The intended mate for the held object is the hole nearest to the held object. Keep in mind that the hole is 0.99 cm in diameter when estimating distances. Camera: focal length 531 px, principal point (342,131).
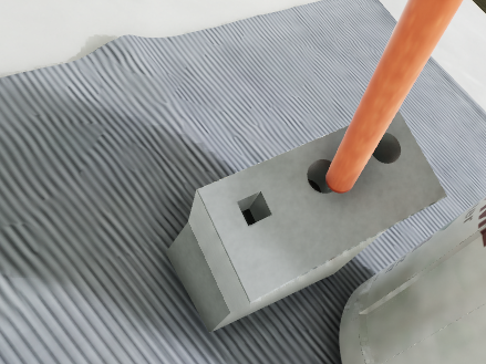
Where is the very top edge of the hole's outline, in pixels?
(324,159)
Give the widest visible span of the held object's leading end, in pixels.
29
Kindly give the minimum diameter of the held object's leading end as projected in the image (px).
26
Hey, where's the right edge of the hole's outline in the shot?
(341,177)
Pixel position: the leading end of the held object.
(339,180)
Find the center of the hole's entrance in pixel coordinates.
(324,176)
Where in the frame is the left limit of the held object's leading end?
(325,179)
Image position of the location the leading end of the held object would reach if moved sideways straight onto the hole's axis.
(324,175)
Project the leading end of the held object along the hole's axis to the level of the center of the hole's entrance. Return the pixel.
(338,181)
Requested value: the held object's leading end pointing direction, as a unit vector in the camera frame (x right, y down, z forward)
[-0.22, 0.49, 0.84]
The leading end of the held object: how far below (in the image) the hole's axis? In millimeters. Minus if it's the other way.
+1.1
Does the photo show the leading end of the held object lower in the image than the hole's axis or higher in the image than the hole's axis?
lower
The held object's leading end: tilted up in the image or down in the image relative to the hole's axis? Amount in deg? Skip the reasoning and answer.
8° down
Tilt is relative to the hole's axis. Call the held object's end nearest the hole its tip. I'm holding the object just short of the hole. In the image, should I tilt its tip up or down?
Up
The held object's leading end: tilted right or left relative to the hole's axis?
right
